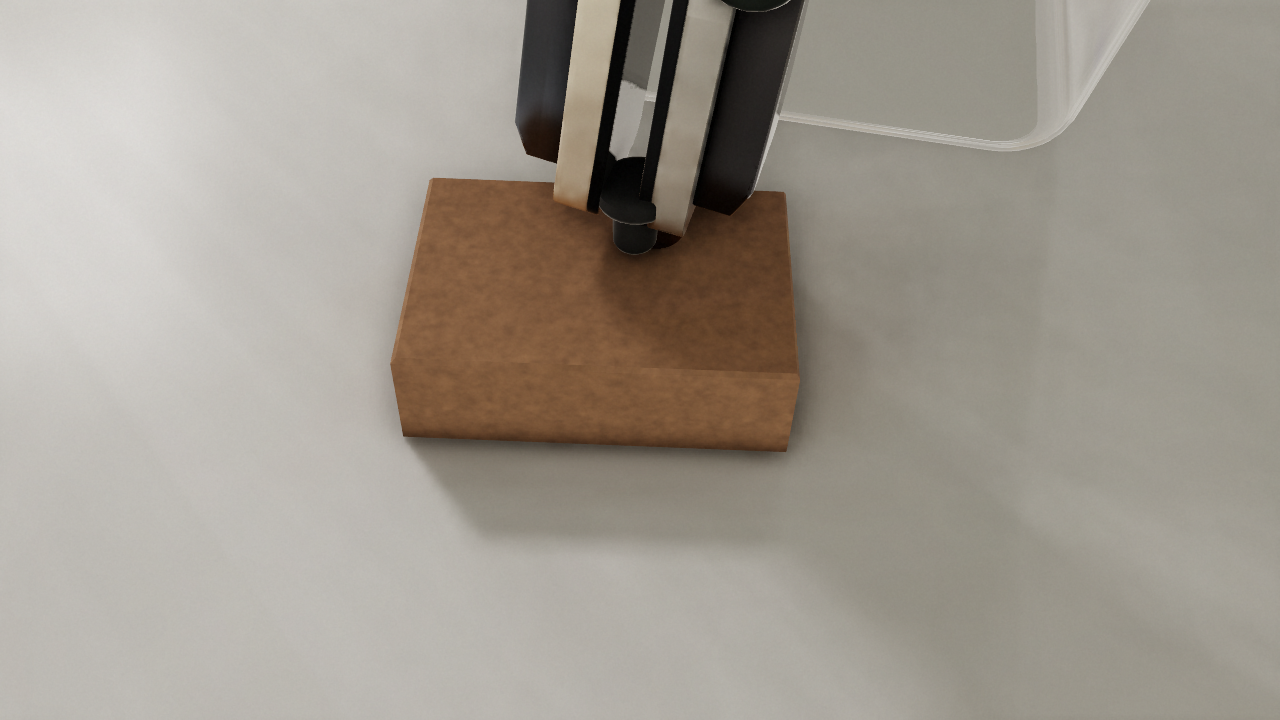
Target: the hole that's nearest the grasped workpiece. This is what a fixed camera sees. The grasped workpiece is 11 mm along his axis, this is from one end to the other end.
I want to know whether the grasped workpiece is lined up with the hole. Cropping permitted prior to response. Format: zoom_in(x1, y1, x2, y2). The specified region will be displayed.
zoom_in(560, 160, 720, 320)
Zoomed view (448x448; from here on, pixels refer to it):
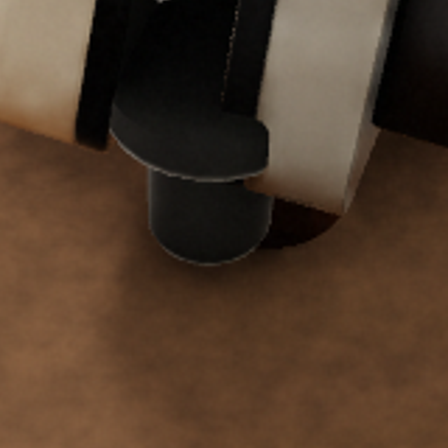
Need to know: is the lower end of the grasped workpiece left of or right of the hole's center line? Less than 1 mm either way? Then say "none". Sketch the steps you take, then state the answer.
Leading end at (209, 229), hole at (261, 186)
Gap along the axis ≈ 0.6 mm
Pushed straight in, it lands at (209, 238)
Its miss has a component of 50.5 px left
Scale that way ≈ 20.44 px/mm
Offset = 50.5 / 20.44 = 2.5 mm
=> left
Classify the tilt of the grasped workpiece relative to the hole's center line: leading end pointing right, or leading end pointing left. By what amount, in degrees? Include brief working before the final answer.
Leading end at (209, 229)
10 mm back along its center line: (214, 73)
If it were straight, that would be at (215, 70)
The difference has a component of 0.8 px left
At about 21.61 px/mm, that's 0.8 / 21.61 = 0.0 mm
Its top leans asin(0.0 / 10) = 0° that way
=> 0°
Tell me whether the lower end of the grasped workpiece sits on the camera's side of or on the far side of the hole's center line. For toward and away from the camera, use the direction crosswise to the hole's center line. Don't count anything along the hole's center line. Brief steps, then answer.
Leading end at (209, 229), hole at (261, 186)
Gap along the axis ≈ 0.6 mm
Pushed straight in, it lands at (209, 238)
Its miss has a component of 54.0 px towards the camera
Scale that way ≈ 13.89 px/mm
Offset = 54.0 / 13.89 = 3.9 mm
=> camera's side
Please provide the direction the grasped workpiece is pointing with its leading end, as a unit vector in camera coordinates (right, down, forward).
[-0.02, 0.65, 0.76]
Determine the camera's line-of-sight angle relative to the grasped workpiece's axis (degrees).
46°
